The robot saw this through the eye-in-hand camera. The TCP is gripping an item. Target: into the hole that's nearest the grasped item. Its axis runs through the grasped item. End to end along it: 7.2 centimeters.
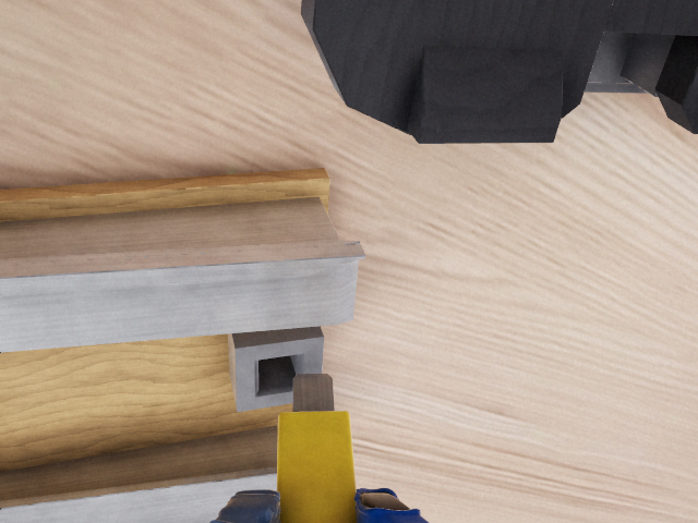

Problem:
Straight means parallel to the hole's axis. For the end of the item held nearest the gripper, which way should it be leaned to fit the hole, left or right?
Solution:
right
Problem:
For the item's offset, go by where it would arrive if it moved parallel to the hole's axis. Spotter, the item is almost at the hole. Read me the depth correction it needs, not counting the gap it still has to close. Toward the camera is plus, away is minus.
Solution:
-1 mm
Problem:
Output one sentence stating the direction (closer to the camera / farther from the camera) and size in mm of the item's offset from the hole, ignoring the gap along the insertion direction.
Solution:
The item is 1 mm closer to the camera.
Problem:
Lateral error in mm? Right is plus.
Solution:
9 mm
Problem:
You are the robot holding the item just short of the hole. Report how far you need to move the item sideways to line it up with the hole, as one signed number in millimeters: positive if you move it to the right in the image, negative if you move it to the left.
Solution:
-9 mm
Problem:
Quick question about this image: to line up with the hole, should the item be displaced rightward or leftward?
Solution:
It should be displaced leftward.
